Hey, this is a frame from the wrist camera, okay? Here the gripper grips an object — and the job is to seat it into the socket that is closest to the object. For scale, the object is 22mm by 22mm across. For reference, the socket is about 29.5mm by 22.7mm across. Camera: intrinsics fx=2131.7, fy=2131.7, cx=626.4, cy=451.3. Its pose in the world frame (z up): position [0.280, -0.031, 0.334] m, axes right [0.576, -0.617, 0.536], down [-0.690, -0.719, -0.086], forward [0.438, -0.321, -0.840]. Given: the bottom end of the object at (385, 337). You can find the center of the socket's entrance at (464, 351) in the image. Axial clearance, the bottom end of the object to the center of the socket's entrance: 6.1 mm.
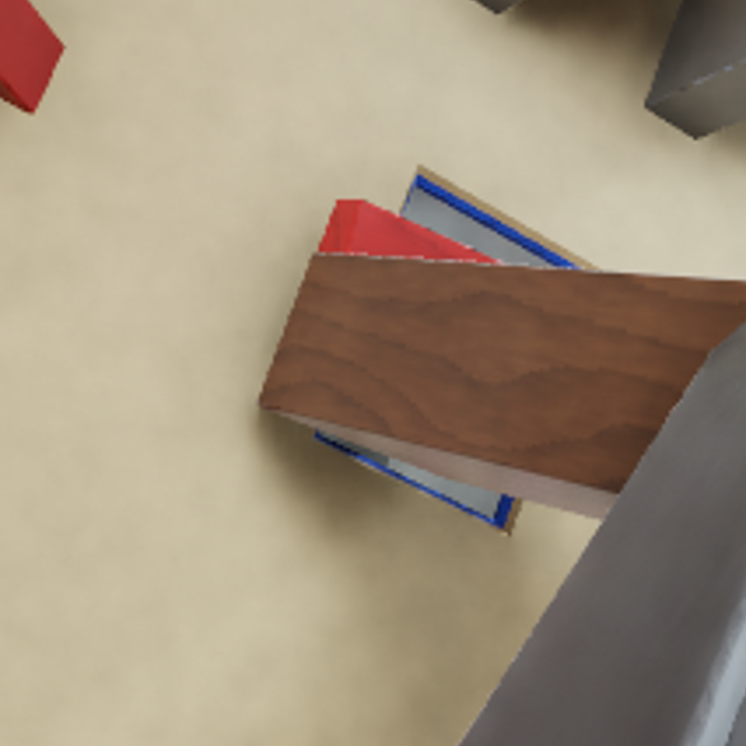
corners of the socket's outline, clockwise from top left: (419, 167), (602, 272), (508, 534), (313, 437)
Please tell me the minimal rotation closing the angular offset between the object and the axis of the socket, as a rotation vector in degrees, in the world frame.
[-6, 9, 0]
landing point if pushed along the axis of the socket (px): (358, 344)
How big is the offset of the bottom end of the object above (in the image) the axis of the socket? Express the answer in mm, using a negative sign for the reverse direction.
4
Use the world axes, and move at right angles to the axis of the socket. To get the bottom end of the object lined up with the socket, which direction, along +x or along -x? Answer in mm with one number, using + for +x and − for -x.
9
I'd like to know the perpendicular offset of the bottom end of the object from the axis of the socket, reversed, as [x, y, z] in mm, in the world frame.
[8.6, -8.7, 0.0]
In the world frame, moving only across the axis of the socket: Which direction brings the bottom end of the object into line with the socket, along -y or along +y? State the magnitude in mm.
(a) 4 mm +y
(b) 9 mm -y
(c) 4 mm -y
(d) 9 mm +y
b
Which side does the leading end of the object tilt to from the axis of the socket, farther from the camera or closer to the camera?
farther
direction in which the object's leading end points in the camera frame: [-0.50, -0.10, 0.86]
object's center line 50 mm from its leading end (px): (636, 373)
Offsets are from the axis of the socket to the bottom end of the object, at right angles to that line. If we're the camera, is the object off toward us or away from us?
toward us
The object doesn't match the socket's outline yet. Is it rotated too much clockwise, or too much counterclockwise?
It's rotated too much counterclockwise.
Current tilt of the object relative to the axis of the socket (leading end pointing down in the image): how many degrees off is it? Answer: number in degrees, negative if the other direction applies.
-10
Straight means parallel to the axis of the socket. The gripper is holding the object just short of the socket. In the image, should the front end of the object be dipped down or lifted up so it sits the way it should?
down
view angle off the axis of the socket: 29 deg
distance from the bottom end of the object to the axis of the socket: 12 mm
